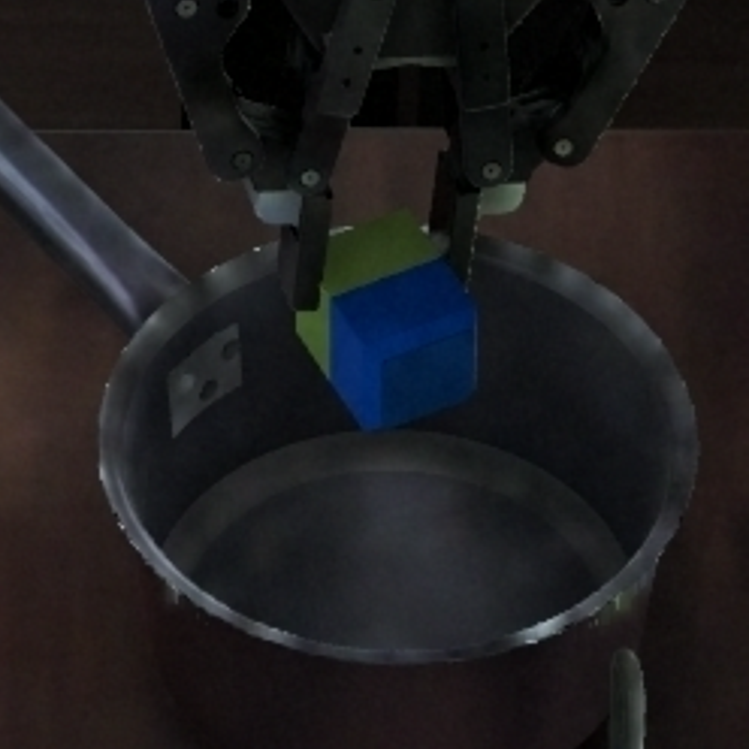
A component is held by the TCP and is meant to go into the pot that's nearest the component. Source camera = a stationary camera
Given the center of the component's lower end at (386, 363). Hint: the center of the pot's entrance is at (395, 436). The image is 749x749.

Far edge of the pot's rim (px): (399, 234)
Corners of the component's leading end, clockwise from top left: (295, 332), (406, 291), (479, 394), (366, 436)
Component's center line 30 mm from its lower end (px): (387, 284)
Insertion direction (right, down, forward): [0.08, 0.69, 0.72]
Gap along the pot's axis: 19.3 mm
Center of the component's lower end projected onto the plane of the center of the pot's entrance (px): (385, 414)
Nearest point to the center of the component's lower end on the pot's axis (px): (397, 385)
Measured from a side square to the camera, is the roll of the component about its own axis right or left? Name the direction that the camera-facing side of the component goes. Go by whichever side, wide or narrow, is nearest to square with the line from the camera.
Right
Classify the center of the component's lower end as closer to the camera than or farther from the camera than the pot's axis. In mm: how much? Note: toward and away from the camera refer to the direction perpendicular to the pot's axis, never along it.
Farther, 7.9 mm
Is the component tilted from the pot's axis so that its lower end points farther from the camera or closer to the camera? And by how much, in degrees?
Farther, 1°
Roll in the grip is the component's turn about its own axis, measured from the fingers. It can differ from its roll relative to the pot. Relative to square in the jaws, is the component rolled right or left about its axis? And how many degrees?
Right, 16°
